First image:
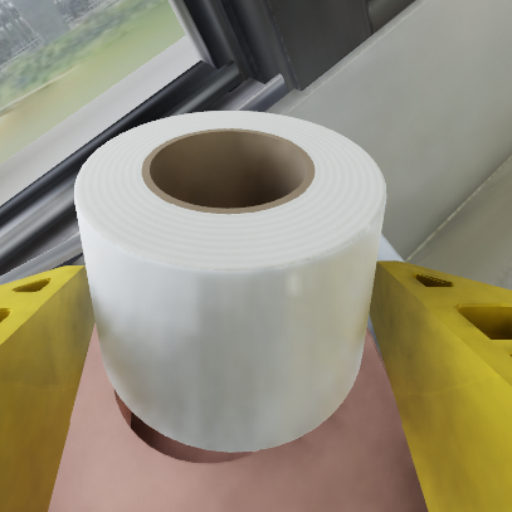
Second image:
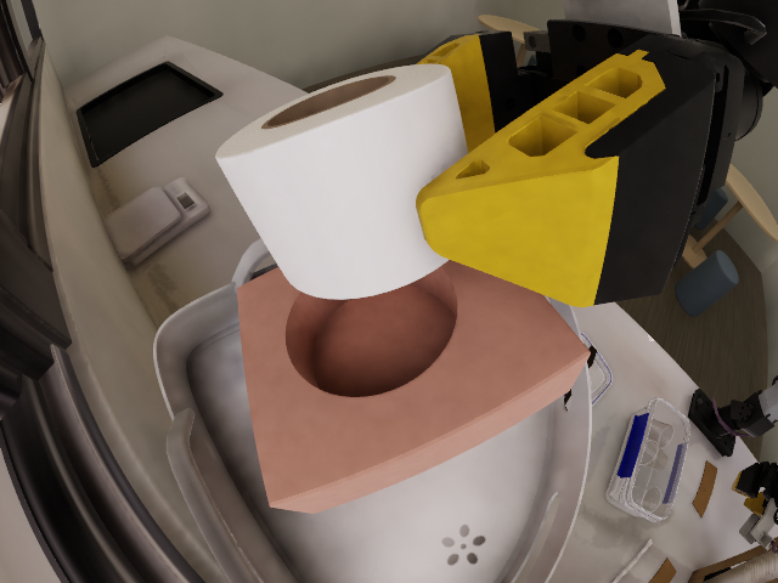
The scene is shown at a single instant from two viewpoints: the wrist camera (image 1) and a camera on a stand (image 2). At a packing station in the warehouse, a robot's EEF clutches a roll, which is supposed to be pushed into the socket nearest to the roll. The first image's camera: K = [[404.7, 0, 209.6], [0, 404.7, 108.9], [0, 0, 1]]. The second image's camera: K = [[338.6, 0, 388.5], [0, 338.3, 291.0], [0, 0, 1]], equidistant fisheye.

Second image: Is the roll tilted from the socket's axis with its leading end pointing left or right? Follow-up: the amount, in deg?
0°
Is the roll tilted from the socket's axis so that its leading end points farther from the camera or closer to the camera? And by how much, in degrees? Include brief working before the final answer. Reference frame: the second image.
If it were straight, the roll would be seen about 52° from end-on
It's seen about 60° from end-on
Its rear end leans 60 - 52 = 8° farther from the camera, so its leading end points closer to the camera
Answer: Closer, 8°
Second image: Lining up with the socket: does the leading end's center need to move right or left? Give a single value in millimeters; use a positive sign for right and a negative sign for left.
-14.0
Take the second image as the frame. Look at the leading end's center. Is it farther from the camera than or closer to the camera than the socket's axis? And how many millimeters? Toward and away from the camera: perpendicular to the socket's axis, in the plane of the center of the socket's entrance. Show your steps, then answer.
The second image: leading end at (375, 225), socket at (366, 311)
The first image: leading end at (229, 309), socket at (215, 341)
Let g be the gap along the axis, d the offset away from the second image's camera, and s the offset to the right in the second image
s ≈ 14.0 mm
In the second image it looks 22.8 mm out along the axis: 0.64 g + 0.77 d - 0.07 s = 22.8
In the first image it looks 4.9 mm across the axis (right is positive): 0.98 d - 0.19 s = 4.9
Solving: g = 27.9 mm, d = 7.7 mm
Answer: Farther, 7.7 mm
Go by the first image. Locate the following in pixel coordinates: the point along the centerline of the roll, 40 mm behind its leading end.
(227, 171)
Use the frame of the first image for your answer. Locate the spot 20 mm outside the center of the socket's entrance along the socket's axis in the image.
(205, 293)
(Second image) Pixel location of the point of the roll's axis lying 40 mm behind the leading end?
(329, 105)
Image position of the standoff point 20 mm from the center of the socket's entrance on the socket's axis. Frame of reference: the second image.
(347, 275)
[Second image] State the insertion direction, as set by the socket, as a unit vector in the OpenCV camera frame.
[0.24, 0.61, 0.75]
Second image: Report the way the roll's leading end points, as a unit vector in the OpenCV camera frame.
[0.28, 0.69, 0.67]
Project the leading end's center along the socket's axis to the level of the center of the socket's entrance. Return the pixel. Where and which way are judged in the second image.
(395, 282)
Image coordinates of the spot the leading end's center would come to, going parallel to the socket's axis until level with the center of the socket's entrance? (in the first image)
(242, 384)
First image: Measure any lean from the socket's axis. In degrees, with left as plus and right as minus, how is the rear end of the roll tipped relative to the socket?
-7°
